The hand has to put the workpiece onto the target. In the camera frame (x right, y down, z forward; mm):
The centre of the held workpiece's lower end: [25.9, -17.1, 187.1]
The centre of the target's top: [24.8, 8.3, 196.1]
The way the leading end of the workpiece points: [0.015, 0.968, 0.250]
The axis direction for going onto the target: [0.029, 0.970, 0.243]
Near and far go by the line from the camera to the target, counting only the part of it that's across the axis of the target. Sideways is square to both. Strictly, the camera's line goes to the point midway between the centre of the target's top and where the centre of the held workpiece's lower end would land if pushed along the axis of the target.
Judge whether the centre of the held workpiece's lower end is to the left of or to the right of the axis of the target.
Right
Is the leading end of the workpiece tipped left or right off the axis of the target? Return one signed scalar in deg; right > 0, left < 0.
-1
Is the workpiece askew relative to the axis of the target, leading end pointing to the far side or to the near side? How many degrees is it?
0°
